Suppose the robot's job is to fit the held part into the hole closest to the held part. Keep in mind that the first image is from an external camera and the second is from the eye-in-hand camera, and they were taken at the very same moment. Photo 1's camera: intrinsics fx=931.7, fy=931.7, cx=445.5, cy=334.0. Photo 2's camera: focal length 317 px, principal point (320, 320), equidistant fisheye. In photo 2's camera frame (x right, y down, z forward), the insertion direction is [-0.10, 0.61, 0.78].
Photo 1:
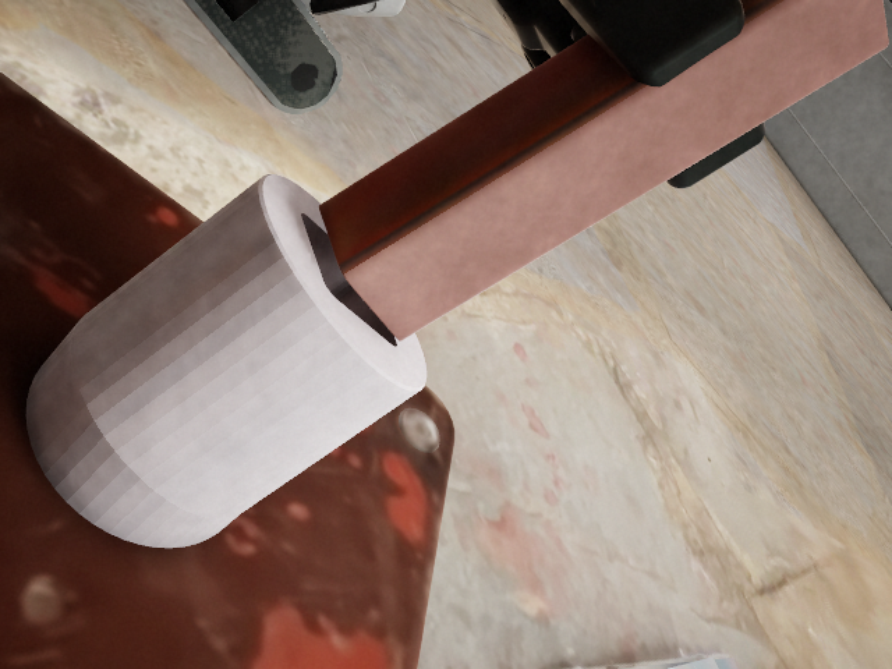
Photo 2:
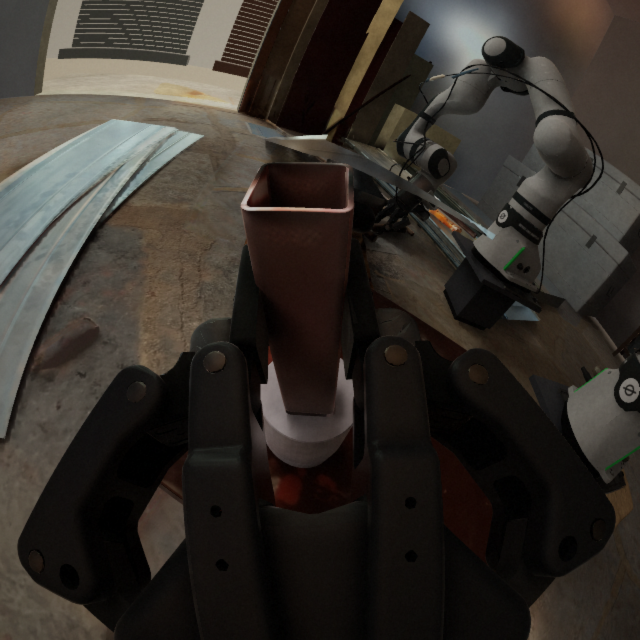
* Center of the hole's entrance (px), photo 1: (349, 280)
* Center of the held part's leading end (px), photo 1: (359, 273)
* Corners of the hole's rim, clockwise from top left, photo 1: (298, 207), (368, 271), (400, 351), (326, 290)
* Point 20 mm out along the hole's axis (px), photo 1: (428, 222)
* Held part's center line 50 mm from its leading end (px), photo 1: (575, 139)
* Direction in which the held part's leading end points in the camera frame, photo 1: [-0.85, 0.51, 0.13]
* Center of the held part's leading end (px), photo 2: (310, 389)
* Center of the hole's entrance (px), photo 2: (310, 392)
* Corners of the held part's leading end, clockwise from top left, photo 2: (289, 366), (336, 369), (334, 414), (283, 411)
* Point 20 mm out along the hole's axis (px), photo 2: (314, 373)
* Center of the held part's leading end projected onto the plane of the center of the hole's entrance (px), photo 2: (310, 391)
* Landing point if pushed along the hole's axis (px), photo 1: (350, 280)
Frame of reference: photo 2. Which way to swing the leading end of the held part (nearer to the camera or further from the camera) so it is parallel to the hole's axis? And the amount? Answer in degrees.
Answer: Nearer, 1°
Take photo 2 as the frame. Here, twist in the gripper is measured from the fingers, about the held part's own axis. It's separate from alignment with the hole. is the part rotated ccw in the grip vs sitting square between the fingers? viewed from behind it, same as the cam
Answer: no
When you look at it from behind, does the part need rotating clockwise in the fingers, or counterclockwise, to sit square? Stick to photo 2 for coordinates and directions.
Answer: counterclockwise
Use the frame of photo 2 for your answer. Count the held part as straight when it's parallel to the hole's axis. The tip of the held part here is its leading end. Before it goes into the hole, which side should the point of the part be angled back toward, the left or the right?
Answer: It should be angled back toward the left.
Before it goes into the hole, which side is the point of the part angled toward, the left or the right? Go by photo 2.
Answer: It's angled toward the right.
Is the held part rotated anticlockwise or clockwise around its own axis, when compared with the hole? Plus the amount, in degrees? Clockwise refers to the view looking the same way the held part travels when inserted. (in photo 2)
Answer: Clockwise, 3°
